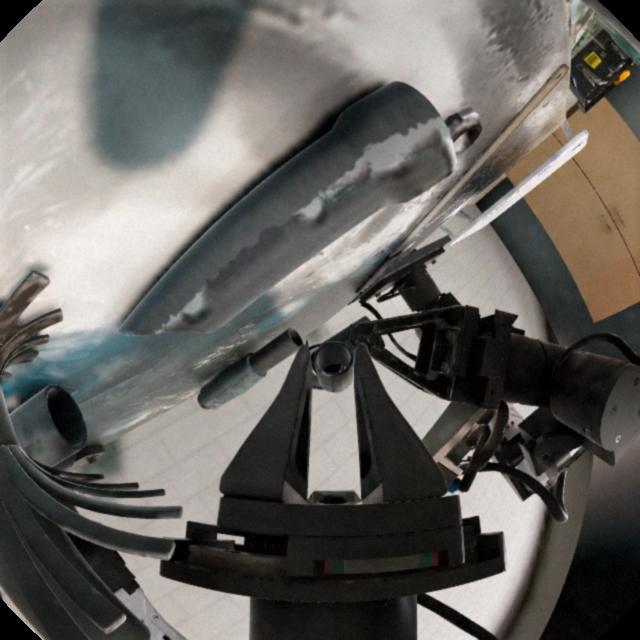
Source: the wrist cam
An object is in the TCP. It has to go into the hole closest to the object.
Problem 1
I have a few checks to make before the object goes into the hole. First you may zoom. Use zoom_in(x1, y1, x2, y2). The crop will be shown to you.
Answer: zoom_in(270, 310, 400, 440)
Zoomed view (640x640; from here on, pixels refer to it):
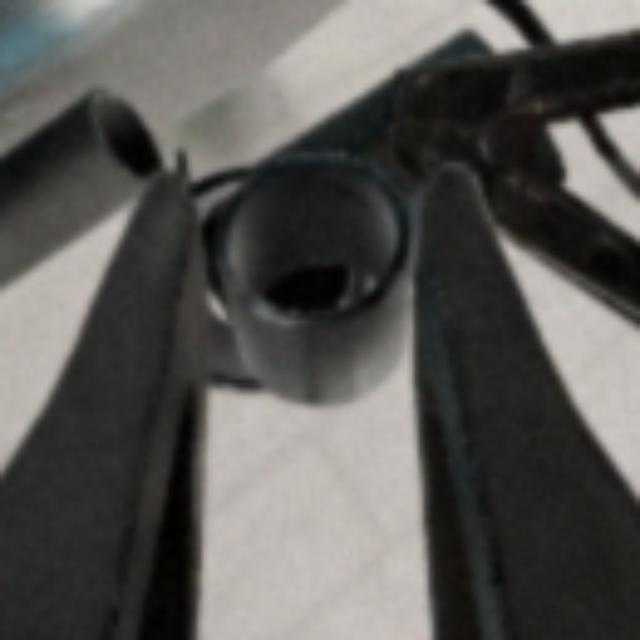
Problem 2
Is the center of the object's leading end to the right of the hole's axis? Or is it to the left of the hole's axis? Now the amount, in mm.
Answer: 8.6 mm right
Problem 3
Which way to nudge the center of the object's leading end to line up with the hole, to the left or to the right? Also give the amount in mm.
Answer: 8.6 mm left
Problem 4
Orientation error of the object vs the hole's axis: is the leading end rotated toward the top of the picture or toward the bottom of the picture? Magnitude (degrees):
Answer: 28° down
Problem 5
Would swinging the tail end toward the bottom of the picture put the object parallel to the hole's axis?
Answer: yes
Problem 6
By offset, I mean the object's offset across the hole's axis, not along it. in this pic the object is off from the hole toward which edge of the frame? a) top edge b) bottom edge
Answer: b
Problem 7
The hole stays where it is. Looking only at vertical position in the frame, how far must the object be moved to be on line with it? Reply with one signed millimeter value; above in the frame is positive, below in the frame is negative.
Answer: +4.7 mm
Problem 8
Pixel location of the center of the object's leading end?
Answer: (323, 330)
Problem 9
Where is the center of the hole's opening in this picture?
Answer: (252, 281)
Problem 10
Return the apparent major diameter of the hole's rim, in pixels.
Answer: 201
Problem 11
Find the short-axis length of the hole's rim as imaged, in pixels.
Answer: 198
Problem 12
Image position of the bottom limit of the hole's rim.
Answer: (252, 381)
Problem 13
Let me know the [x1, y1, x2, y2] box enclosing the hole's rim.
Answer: [151, 181, 352, 381]
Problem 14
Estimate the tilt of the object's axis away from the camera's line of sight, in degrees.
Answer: 23
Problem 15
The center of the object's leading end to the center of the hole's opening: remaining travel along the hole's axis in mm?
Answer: Unclear from nearly end-on: about 3 to 22 mm. A look from the side would settle it.
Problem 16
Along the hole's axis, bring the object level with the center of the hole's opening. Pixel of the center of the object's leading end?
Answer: (323, 320)
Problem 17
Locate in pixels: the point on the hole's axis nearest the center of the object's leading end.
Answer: (245, 288)
